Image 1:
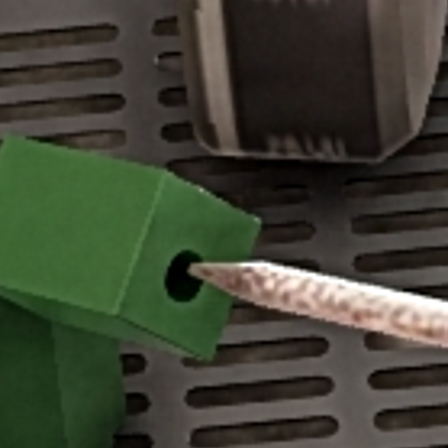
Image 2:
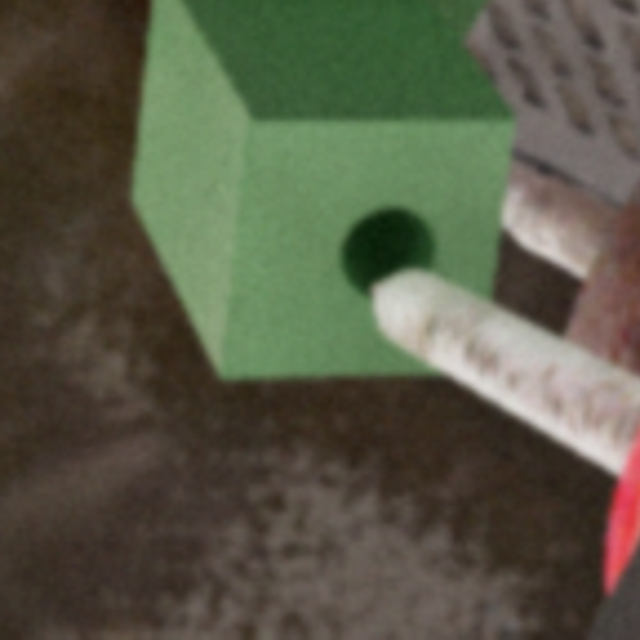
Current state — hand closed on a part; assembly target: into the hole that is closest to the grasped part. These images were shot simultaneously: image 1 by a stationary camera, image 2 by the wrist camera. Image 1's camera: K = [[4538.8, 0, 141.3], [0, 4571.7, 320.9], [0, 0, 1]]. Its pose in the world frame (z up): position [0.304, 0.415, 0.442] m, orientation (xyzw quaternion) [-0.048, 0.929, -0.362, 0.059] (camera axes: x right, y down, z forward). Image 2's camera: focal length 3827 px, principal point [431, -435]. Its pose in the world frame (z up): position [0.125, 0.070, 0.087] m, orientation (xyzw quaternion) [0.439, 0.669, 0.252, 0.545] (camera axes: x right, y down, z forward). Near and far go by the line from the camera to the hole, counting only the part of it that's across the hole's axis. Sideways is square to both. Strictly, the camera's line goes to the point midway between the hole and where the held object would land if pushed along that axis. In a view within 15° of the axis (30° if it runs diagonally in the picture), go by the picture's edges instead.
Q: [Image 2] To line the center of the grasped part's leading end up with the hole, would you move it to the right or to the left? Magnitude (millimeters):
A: Right, 1.7 mm
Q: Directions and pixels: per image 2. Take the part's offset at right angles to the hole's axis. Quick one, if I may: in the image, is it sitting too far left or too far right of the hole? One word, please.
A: left
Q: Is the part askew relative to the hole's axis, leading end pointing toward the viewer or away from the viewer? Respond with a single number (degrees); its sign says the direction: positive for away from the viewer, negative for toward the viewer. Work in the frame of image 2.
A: +18
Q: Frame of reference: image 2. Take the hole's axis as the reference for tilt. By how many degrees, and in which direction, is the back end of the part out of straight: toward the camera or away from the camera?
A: 18°, toward the camera
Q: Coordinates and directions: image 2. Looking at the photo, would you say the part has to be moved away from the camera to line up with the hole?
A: No
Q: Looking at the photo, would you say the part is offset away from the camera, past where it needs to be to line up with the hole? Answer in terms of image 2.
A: Yes
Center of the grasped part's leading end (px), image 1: [190, 268]
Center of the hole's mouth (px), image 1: [184, 277]
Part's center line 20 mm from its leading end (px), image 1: [345, 302]
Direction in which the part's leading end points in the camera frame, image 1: [-0.89, -0.20, 0.42]
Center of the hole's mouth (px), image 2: [388, 253]
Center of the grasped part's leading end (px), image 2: [381, 290]
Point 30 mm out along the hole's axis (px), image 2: [529, 477]
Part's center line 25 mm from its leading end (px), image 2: [476, 344]
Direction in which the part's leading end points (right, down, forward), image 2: [-0.24, 0.06, 0.97]
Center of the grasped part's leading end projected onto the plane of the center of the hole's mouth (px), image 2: [372, 277]
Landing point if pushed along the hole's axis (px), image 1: [178, 265]
